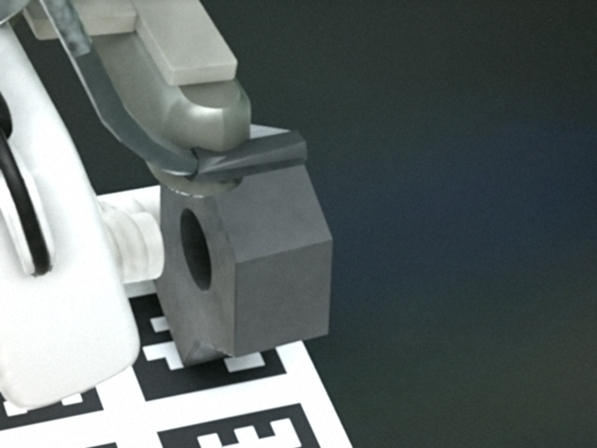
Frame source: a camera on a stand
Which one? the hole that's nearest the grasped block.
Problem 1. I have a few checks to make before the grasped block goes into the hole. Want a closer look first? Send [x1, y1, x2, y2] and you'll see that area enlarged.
[70, 100, 270, 300]
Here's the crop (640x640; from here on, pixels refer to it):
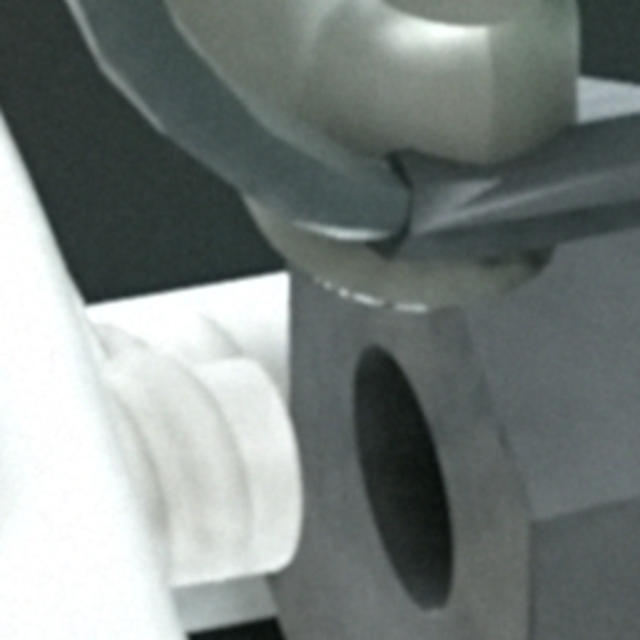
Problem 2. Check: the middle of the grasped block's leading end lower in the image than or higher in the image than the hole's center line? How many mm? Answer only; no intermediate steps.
higher, 4.5 mm
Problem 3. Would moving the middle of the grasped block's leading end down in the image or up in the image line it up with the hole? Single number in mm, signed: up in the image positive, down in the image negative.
-4.5
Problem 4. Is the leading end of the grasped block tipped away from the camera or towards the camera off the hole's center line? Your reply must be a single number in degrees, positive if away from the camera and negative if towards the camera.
+4.4
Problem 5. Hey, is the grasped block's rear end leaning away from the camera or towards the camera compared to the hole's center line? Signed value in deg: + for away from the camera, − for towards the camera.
-4.4
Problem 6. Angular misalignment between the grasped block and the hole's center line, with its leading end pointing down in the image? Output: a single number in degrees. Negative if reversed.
+4.4
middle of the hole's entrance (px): (402, 479)
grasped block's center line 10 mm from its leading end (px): (163, 478)
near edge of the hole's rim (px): (442, 470)
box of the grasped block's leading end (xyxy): [224, 357, 303, 568]
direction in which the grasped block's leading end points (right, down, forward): [0.90, -0.14, 0.40]
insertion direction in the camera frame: [0.92, -0.22, 0.33]
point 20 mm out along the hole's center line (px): (203, 527)
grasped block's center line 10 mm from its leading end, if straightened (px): (162, 487)
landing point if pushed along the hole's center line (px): (392, 432)
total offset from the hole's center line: 4.6 mm
